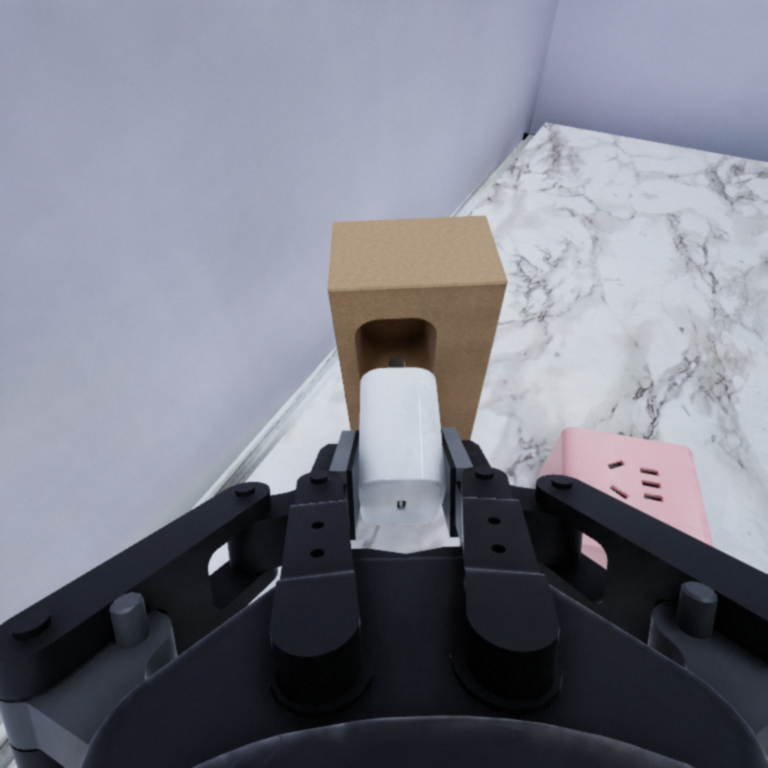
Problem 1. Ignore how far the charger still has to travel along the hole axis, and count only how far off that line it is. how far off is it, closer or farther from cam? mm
farther, 3.1 mm
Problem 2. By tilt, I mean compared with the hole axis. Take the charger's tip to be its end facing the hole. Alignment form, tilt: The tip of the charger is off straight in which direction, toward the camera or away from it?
The tip is off straight by 3.3° toward the camera.
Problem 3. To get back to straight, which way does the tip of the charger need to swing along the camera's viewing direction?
Away from the camera
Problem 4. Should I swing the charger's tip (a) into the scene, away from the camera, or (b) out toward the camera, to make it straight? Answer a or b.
a
